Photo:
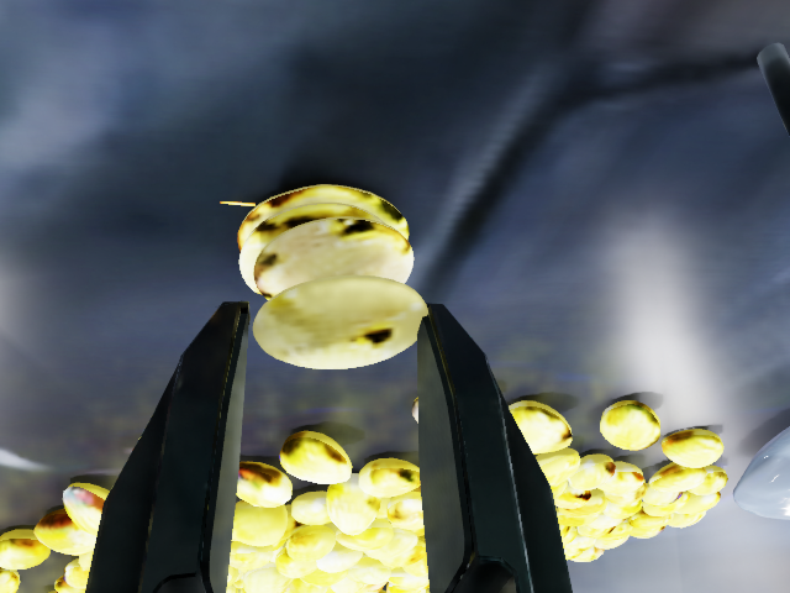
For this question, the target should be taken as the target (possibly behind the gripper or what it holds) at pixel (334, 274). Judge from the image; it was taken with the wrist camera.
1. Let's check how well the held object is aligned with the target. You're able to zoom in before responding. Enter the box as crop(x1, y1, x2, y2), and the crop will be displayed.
crop(150, 50, 510, 410)
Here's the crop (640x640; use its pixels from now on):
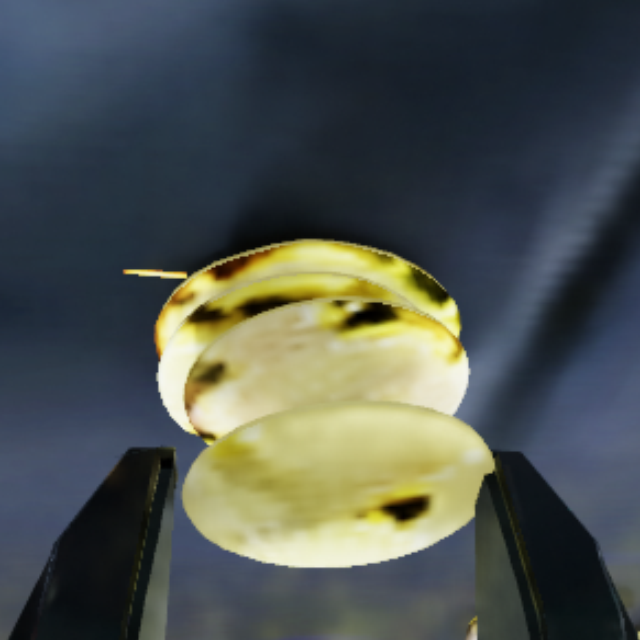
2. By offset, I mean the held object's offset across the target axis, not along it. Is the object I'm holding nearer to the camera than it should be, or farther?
It's nearer than it should be.
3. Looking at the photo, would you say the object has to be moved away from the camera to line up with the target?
Yes
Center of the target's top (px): (327, 400)
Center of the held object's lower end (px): (339, 475)
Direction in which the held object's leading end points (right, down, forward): [-0.13, -0.85, 0.51]
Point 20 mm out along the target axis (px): (344, 550)
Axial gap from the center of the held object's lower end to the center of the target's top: 14.7 mm
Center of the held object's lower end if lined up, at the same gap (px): (339, 508)
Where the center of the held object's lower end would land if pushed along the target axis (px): (326, 363)
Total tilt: 1 degree
